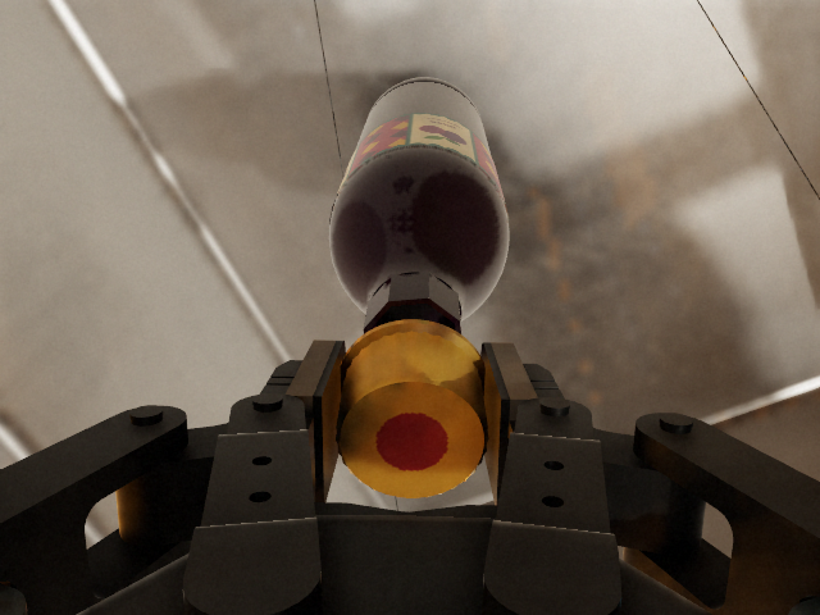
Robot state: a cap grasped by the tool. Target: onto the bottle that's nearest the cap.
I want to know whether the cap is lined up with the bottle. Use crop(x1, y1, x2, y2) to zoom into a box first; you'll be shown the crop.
crop(260, 180, 550, 470)
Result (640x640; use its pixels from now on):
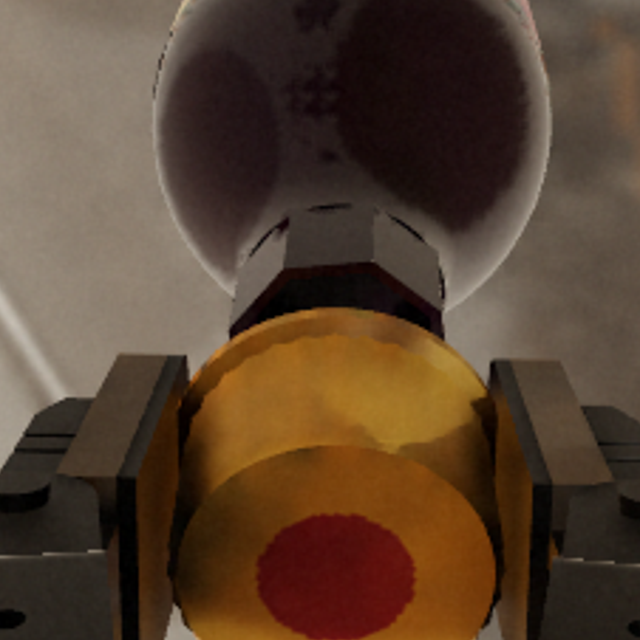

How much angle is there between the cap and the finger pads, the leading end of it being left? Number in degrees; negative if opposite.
0.6

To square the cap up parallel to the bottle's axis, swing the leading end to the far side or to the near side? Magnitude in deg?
0.5 degrees to the far side

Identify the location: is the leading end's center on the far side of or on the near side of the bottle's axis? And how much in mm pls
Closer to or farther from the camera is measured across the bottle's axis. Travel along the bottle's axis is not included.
3.7 mm to the near side

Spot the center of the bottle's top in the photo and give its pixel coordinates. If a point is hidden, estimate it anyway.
[339, 359]

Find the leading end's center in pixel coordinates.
[336, 454]

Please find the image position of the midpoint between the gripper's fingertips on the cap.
[337, 469]

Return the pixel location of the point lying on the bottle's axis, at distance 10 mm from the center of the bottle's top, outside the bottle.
[337, 404]

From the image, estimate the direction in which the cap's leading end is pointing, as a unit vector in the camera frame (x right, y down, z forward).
[0.01, -0.45, 0.89]

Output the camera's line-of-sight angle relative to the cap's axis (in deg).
33.2

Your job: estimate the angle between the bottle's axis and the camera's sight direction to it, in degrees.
29.2

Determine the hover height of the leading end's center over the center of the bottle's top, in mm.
25.9

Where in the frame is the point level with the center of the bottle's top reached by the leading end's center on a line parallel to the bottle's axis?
[343, 331]

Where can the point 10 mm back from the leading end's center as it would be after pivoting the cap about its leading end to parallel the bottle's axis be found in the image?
[333, 512]

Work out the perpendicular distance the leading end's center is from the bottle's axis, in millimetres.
3.7
